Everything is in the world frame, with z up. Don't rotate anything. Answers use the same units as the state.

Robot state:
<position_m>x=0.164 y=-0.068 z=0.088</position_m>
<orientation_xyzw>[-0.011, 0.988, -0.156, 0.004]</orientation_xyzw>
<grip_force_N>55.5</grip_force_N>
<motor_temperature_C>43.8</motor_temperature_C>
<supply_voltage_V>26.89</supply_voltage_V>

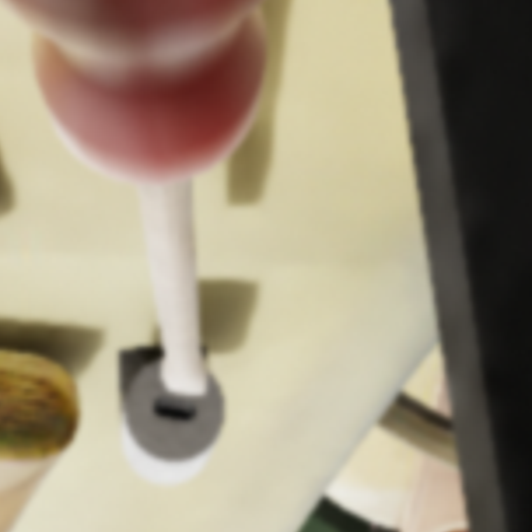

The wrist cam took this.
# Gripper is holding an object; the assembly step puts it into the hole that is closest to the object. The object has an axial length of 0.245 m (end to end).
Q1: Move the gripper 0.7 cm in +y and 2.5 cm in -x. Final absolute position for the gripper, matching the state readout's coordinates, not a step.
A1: x=0.139 y=-0.061 z=0.088
